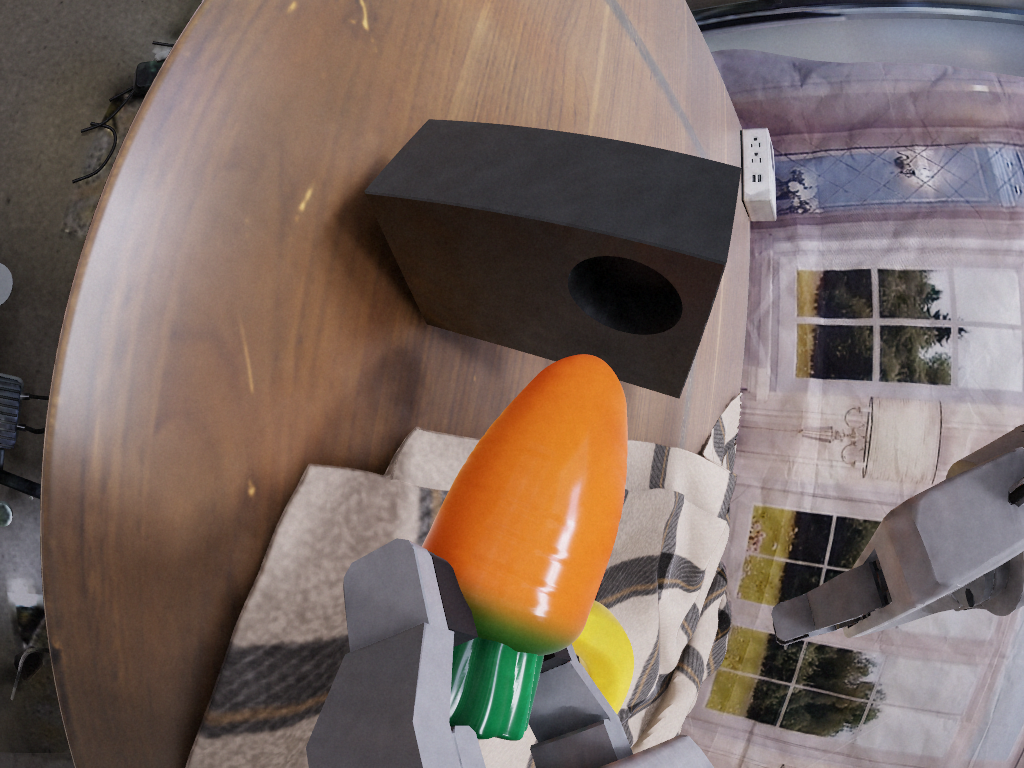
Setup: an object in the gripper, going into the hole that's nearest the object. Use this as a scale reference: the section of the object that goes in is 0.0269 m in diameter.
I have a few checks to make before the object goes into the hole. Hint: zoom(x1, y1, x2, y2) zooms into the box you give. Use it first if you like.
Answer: zoom(360, 150, 920, 710)
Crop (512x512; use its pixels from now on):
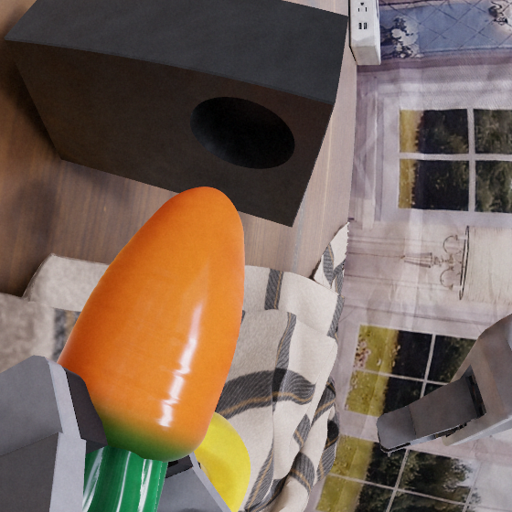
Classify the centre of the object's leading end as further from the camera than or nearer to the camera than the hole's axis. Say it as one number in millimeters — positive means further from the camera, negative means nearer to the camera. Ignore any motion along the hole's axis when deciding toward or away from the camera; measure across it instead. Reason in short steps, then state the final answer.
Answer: Leading end at (214, 191), hole at (241, 135)
Gap along the axis ≈ 15.9 mm
Pushed straight in, it lands at (230, 148)
Its miss has a component of 16.0 px further from the camera
Scale that way ≈ 2.01 px/mm
Offset = 16.0 / 2.01 = 8.0 mm
Answer: 8.0
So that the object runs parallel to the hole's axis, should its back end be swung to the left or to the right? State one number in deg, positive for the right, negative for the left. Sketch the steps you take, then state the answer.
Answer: Leading end at (214, 191)
50 mm back along its center line: (147, 359)
If it were straight, that would be at (146, 359)
The difference has a component of 0.7 px to the right
At about 4.1 px/mm, that's 0.7 / 4.1 = 0.2 mm
Its back end leans asin(0.2 / 50) = 0° that way
Answer: 0
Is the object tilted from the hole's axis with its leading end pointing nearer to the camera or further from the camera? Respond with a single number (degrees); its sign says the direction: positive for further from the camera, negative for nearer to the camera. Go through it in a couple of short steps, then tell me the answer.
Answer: If it were straight, the object would be seen about 61° from end-on
It's seen about 60° from end-on
Its back end leans 61 - 60 = 1° nearer to the camera, so its leading end points further from the camera
Answer: 1
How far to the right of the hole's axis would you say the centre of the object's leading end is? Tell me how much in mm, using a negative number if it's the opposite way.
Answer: -1.7
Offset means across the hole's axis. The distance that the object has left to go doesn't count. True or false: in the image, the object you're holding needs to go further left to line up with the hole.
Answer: False
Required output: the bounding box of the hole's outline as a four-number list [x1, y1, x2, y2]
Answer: [190, 97, 294, 168]
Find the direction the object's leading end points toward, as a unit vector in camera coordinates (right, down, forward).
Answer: [0.38, -0.83, 0.40]
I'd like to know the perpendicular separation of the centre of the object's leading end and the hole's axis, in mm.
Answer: 8.1
